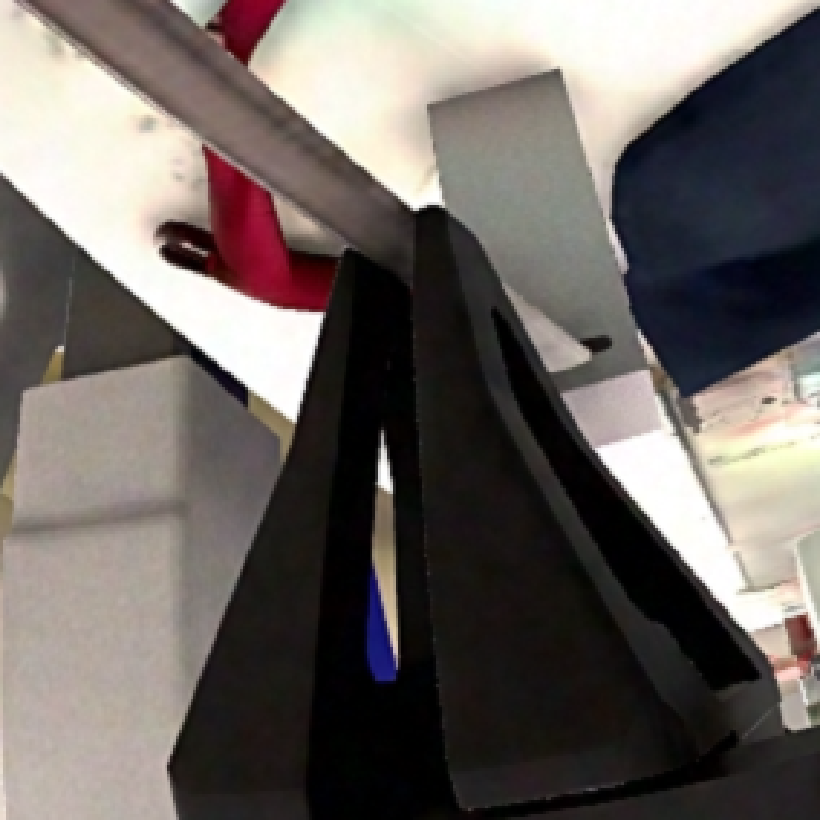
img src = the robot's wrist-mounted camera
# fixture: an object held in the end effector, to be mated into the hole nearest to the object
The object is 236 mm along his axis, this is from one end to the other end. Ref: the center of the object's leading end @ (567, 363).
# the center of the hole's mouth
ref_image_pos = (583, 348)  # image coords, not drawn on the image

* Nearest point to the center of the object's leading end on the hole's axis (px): (574, 323)
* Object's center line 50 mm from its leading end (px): (468, 292)
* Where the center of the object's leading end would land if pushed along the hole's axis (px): (577, 386)
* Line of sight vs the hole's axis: 27°
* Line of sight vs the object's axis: 23°
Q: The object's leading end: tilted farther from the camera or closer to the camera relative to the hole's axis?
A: Farther
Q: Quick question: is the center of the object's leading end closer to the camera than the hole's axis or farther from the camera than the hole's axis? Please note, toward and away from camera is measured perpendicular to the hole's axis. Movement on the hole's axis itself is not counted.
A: Closer
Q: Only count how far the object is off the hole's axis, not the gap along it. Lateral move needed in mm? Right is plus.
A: 4.2 mm
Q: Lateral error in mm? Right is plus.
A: -4.2 mm
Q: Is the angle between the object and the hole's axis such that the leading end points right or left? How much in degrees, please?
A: Right, 12°
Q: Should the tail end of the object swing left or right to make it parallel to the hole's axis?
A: Right
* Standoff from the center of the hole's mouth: 12.0 mm
